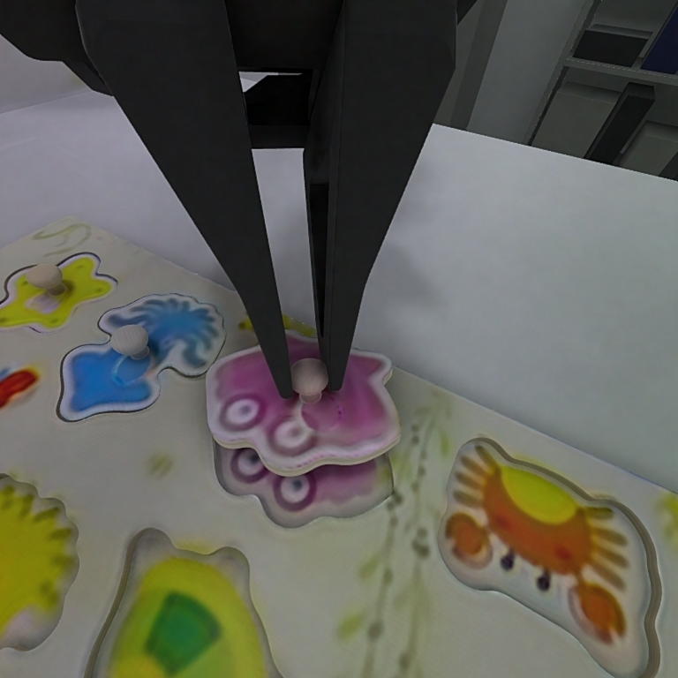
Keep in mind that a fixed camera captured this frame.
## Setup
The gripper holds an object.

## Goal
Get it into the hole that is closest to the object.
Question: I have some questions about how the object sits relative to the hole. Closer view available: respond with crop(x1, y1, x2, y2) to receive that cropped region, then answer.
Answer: crop(150, 270, 540, 660)
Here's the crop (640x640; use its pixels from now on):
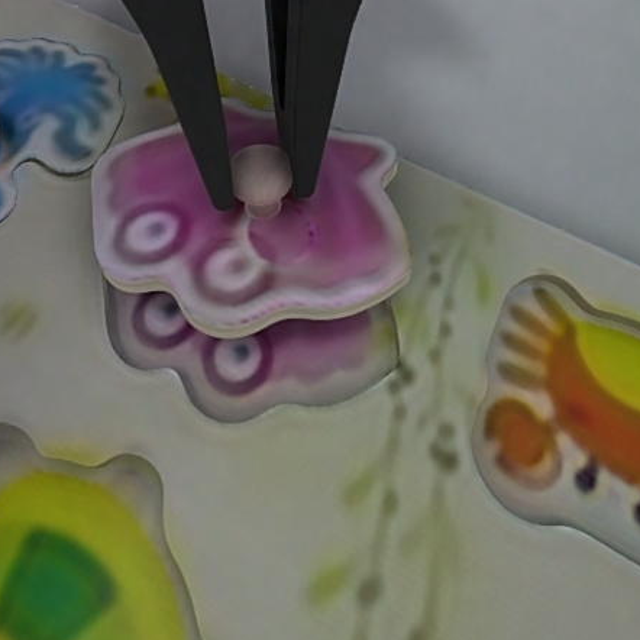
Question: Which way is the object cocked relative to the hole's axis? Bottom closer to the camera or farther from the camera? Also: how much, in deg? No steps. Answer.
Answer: Closer, 13°
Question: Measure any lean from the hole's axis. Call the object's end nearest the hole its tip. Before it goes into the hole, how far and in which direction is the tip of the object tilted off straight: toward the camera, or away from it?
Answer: 13° toward the camera
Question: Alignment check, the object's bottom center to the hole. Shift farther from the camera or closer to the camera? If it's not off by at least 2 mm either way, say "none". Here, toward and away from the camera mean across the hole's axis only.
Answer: Closer
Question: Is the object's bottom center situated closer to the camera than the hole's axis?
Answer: No
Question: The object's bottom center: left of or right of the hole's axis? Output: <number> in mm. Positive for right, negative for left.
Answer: 1.5
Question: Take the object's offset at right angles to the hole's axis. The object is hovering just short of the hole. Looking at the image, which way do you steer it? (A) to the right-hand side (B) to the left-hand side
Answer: B
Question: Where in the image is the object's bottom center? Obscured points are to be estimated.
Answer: (251, 205)
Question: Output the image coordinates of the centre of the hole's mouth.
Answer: (250, 270)
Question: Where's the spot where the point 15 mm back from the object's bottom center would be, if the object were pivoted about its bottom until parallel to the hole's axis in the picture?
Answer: (247, 163)
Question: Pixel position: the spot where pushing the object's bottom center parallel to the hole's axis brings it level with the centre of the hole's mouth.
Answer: (253, 234)
